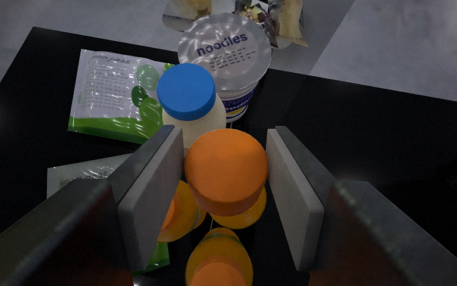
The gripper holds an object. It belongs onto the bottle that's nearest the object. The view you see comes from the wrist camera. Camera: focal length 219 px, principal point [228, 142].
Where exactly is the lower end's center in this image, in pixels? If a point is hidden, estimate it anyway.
[225, 179]

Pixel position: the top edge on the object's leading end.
[225, 148]

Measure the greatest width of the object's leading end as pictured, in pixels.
73 px

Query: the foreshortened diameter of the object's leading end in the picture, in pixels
68 px

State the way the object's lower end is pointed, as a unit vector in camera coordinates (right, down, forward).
[-0.03, 0.53, 0.84]

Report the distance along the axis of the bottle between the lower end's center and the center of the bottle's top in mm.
Can't tell exactly from nearly end-on: probably 30 to 44 mm. A look from the side would settle it.

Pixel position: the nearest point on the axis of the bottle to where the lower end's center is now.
[245, 184]

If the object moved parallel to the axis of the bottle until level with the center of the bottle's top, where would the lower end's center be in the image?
[225, 188]

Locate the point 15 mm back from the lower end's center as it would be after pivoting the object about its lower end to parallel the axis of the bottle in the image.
[226, 174]

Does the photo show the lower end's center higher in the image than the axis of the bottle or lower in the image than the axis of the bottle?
higher

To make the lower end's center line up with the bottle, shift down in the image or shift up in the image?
down

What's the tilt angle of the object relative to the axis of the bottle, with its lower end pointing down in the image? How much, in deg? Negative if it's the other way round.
15

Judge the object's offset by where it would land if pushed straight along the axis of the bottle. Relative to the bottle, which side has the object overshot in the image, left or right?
Left

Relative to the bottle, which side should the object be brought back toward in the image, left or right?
Right
